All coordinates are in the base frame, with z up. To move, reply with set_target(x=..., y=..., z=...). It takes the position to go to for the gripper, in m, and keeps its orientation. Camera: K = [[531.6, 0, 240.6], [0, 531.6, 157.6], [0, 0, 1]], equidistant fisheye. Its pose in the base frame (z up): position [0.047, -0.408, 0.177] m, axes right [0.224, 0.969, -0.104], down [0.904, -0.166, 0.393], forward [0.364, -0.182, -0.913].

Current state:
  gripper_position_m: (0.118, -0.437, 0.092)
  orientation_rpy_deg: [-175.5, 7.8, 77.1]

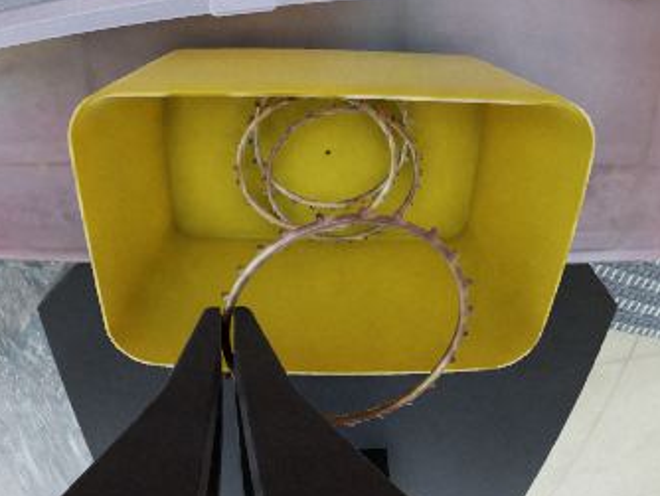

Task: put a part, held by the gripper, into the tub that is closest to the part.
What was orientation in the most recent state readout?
[-175.5, 7.8, 77.1]
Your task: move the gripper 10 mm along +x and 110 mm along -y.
set_target(x=0.128, y=-0.547, z=0.092)
